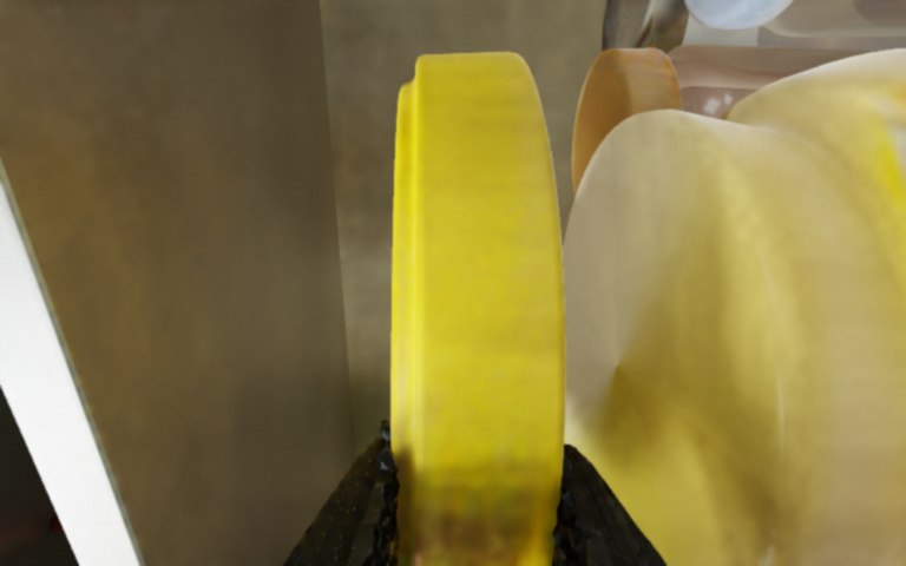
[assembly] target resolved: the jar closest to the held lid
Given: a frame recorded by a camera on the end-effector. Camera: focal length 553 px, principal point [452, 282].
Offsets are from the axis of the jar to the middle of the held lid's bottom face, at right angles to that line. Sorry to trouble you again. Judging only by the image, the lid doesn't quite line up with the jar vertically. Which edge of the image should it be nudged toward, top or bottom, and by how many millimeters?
Bottom, 9 mm
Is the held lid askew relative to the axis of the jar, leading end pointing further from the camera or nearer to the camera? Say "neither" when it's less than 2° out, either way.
neither
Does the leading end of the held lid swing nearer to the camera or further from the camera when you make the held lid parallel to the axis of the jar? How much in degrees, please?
Further, 1°
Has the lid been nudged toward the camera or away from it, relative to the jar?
Away from it
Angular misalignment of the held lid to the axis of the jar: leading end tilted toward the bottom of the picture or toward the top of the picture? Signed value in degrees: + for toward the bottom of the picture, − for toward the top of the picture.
1
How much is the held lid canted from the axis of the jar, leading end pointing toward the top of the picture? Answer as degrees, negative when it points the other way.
-1
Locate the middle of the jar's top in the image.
[612, 370]
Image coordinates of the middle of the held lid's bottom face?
[497, 332]
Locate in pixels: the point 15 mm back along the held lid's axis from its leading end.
[432, 333]
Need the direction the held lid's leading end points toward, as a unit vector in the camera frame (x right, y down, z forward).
[1.00, 0.00, 0.06]
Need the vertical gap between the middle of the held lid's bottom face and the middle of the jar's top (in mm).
25 mm
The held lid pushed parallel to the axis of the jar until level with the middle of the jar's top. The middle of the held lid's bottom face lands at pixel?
[603, 330]
